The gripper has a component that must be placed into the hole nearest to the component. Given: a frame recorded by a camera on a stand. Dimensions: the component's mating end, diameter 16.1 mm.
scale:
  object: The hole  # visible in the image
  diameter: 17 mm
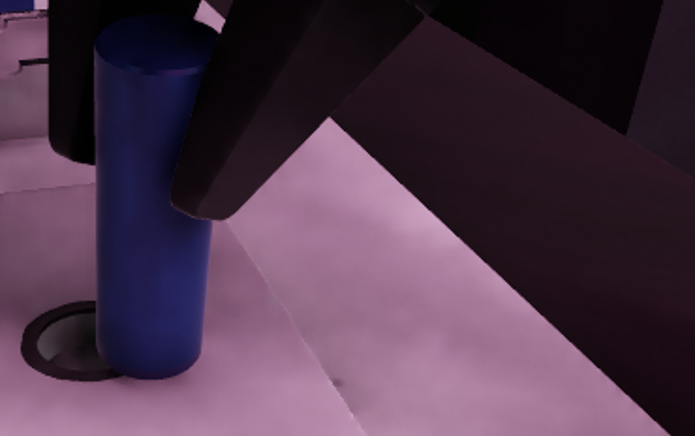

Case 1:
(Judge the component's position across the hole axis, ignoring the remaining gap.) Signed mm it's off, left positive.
-9.0 mm
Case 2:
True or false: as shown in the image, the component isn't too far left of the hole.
True
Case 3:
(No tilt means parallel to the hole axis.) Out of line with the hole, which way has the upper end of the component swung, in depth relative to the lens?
Toward the lens
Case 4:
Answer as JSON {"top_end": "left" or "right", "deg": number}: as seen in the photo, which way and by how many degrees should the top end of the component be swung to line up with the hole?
{"top_end": "left", "deg": 2}
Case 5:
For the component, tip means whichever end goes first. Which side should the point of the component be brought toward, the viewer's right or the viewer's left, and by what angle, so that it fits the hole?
The viewer's right, 2°
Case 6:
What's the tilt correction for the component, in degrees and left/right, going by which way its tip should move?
2° right
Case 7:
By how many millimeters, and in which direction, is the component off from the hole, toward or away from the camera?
4.6 mm toward the camera
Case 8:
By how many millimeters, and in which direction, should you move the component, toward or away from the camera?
4.6 mm away from the camera
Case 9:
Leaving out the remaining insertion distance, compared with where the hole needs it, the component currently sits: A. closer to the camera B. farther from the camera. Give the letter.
A
